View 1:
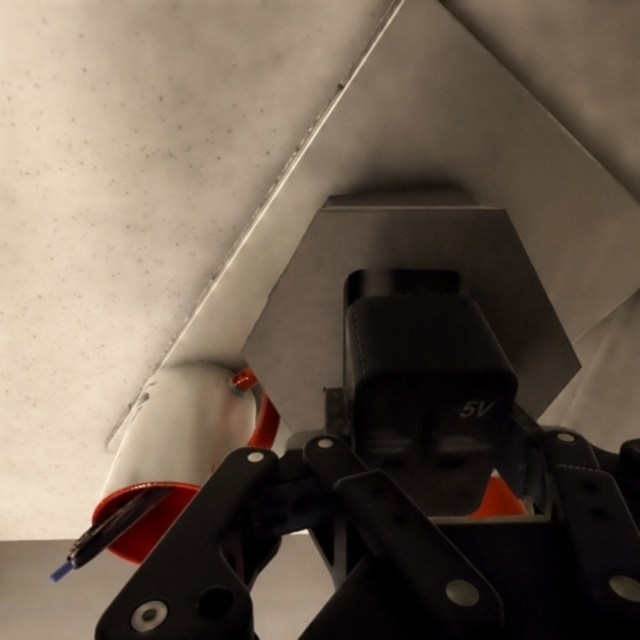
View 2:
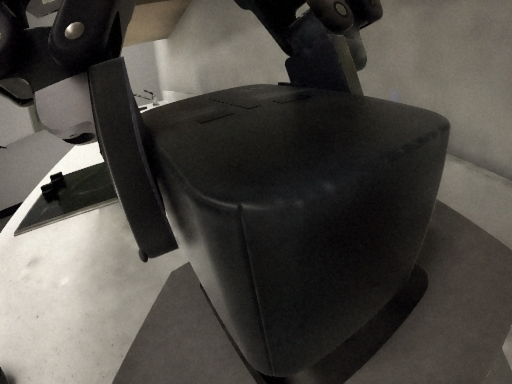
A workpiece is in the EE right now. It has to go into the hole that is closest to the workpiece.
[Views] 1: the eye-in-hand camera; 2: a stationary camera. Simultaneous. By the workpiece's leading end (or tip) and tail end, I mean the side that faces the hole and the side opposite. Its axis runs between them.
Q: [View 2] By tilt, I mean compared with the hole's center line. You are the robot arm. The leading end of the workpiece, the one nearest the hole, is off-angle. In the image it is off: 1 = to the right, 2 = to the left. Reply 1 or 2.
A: 2
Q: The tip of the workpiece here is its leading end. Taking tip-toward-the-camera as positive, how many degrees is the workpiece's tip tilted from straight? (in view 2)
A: -17 degrees
